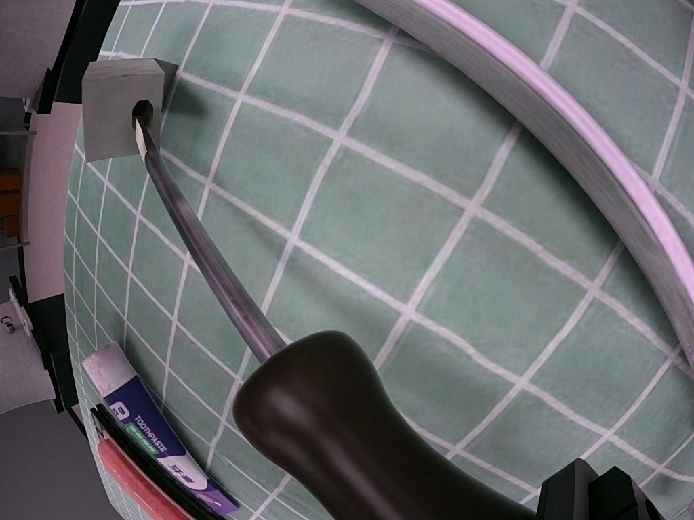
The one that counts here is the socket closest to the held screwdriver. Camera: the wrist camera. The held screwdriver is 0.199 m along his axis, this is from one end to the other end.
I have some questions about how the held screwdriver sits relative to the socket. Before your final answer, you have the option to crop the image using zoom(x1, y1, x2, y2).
zoom(90, 70, 190, 170)
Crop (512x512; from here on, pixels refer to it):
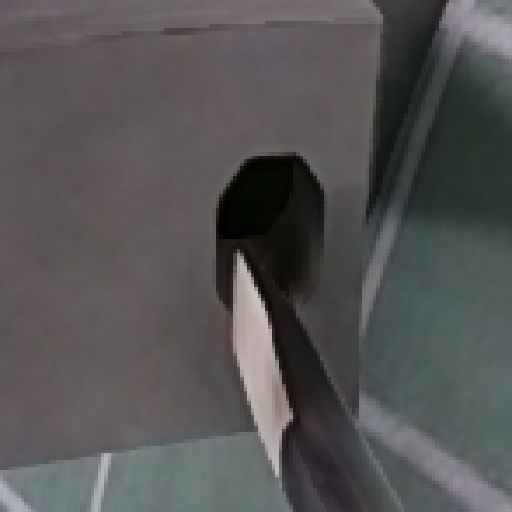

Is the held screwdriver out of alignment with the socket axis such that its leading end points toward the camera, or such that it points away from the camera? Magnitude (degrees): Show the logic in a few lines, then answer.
Leading end at [239, 296]
30 mm back along its center line: [333, 484]
If it were straight, that would be at [284, 467]
The difference has a component of 35.9 px away from the camera
At about 15.37 px/mm, that's 35.9 / 15.37 = 2.3 mm
Its rear end leans asin(2.3 / 30) = 4° that way, so its leading end points toward the camera
So: toward, 4 degrees

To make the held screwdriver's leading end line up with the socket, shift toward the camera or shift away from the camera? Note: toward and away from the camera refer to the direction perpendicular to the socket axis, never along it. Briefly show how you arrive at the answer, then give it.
Leading end at [239, 296], socket at [269, 241]
Gap along the axis ≈ 2.9 mm
Pushed straight in, it lands at [236, 283]
Its miss has a component of 27.9 px away from the camera
Scale that way ≈ 12.56 px/mm
Offset = 27.9 / 12.56 = 2.2 mm
So: toward

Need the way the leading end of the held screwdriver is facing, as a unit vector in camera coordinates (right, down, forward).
[-0.64, -0.65, 0.40]

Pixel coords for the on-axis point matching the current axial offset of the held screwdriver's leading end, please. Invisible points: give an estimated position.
[273, 253]
